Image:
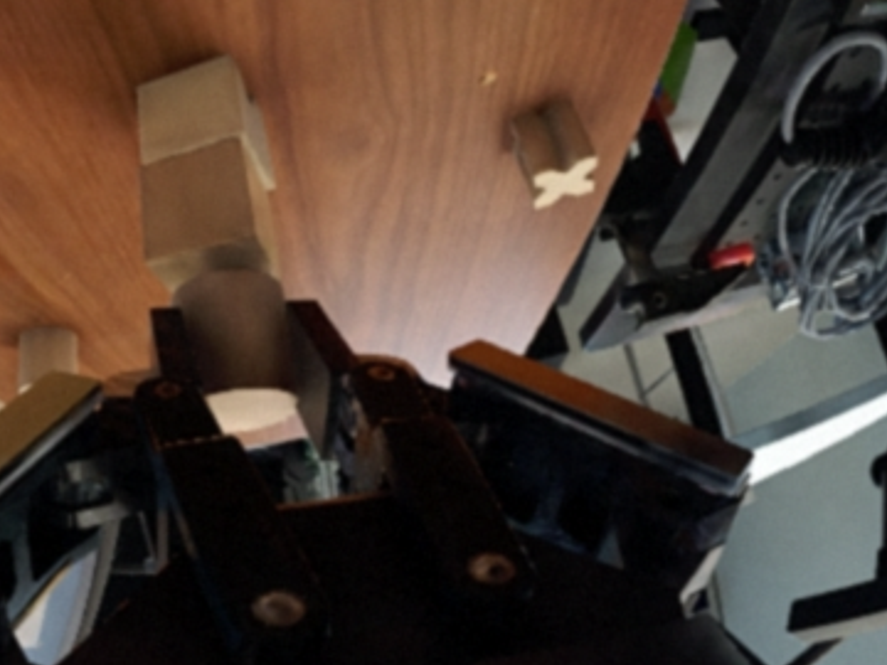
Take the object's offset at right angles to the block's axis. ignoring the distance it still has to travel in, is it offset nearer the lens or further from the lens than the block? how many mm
nearer the lens, 2.6 mm
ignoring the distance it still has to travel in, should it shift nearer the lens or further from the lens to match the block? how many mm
further from the lens, 2.6 mm
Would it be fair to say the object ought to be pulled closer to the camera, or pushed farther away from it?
pushed
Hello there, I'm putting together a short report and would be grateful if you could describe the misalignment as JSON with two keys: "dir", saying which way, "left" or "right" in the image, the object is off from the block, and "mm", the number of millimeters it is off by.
{"dir": "right", "mm": 1.8}
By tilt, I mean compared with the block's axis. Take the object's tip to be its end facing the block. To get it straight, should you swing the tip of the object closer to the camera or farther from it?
closer
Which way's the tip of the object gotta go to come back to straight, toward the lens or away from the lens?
Toward
